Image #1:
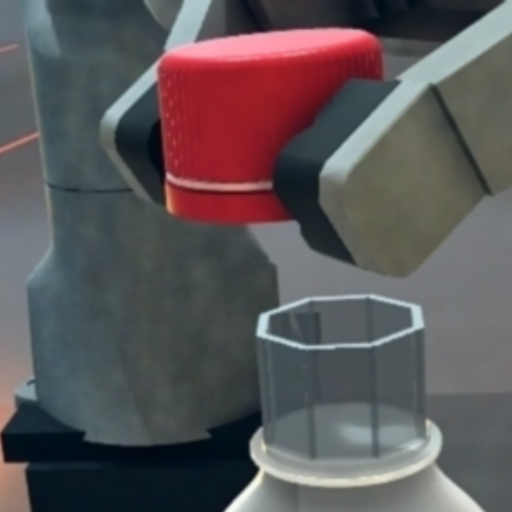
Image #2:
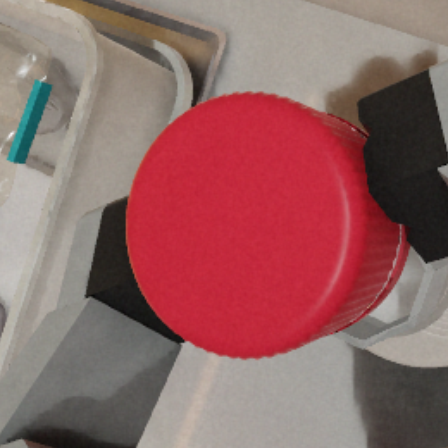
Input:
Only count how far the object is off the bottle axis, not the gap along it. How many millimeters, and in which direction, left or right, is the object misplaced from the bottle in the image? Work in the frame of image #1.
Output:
8 mm, left

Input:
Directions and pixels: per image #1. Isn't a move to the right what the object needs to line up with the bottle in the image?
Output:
Yes

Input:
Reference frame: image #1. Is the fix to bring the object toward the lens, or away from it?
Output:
Away from the lens, 4 mm.
